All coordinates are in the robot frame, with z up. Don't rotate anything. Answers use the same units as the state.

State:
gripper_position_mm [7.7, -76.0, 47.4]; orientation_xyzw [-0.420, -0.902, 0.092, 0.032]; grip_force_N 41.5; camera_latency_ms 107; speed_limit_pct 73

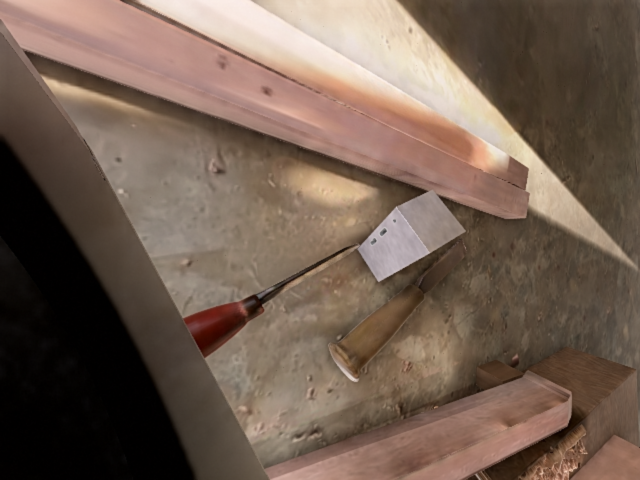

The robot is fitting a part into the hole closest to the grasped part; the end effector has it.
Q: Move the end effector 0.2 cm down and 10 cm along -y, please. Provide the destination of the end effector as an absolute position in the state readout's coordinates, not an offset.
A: [7.7, -176.0, 45.4]
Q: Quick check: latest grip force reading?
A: 41.5 N
